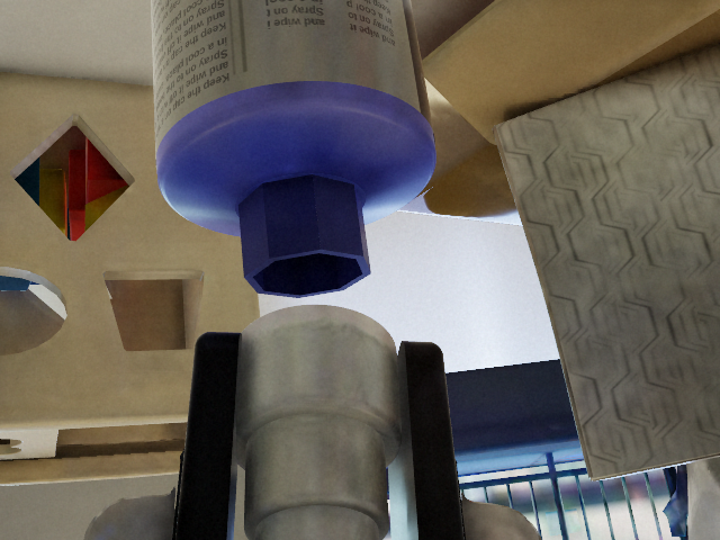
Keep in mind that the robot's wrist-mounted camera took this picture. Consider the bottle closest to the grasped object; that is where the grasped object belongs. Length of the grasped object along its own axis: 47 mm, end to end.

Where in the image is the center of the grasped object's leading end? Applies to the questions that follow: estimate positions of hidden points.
(314, 354)
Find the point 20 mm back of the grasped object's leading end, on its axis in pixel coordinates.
(314, 462)
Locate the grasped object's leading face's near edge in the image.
(312, 302)
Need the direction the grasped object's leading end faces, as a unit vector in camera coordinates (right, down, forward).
[-0.03, -0.75, 0.66]
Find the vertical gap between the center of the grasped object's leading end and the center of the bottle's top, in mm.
14.0
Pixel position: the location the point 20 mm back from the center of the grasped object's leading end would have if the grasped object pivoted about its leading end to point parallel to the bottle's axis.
(327, 475)
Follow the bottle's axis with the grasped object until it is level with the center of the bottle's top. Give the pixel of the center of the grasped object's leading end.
(306, 277)
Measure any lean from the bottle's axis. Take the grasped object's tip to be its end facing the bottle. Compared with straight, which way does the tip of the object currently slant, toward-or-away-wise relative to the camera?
Away from the camera
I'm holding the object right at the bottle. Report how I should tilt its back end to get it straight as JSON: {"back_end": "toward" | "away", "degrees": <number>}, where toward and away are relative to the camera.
{"back_end": "away", "degrees": 20.7}
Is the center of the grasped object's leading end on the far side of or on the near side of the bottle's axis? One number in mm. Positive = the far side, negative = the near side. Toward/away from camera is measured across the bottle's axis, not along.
+0.4
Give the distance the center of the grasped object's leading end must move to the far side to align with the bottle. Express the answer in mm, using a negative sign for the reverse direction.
-0.4
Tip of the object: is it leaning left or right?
Right.
